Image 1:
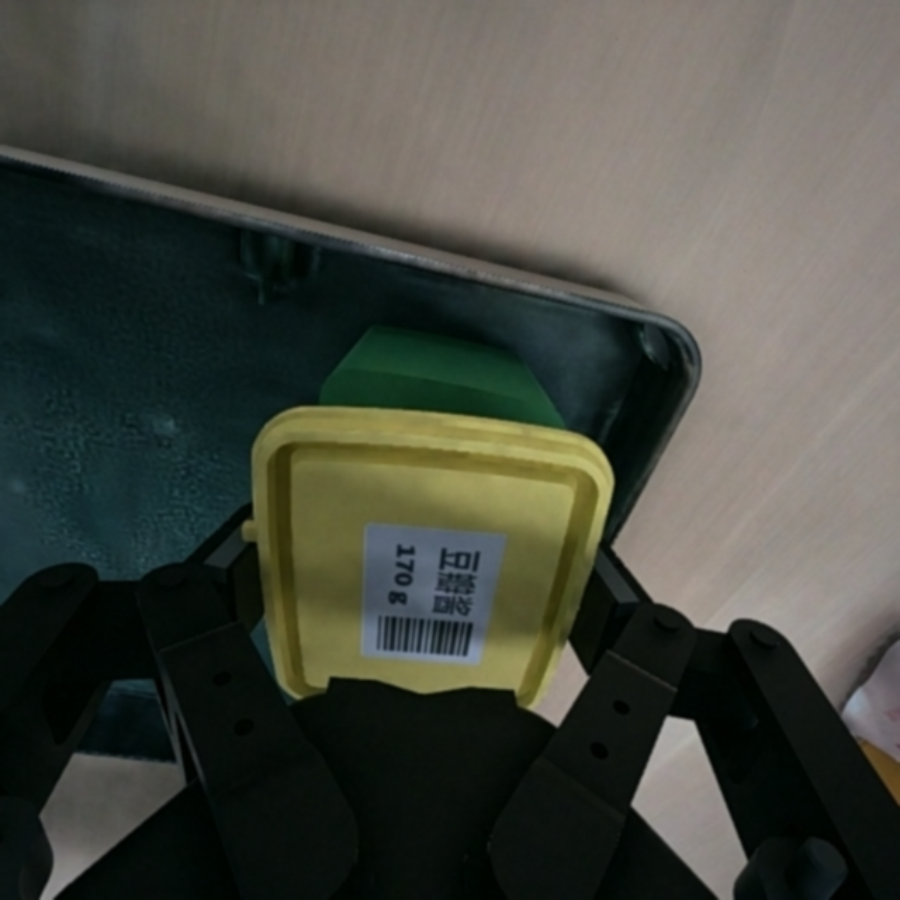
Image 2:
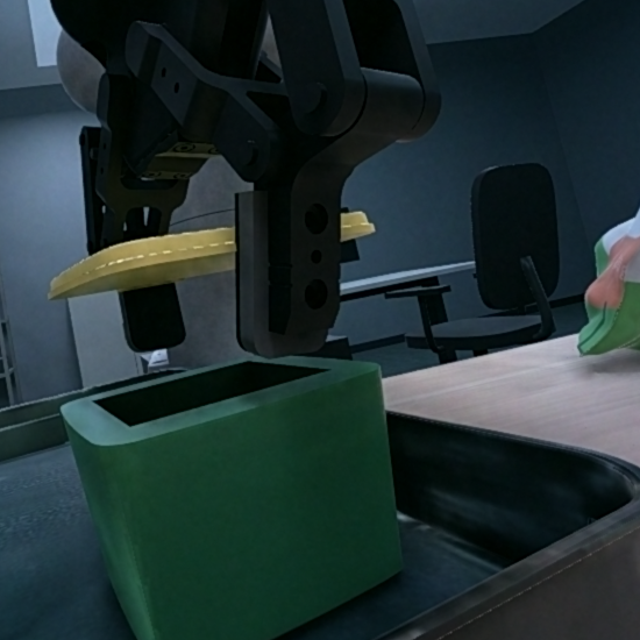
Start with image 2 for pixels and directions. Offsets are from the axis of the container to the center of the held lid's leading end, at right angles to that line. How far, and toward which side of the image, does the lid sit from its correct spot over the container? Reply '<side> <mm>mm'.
right 5.5mm
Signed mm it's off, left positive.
-5.5 mm
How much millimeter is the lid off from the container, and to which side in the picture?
5.5 mm to the right
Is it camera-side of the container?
No.
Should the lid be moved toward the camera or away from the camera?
toward the camera
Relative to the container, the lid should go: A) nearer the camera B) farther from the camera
A
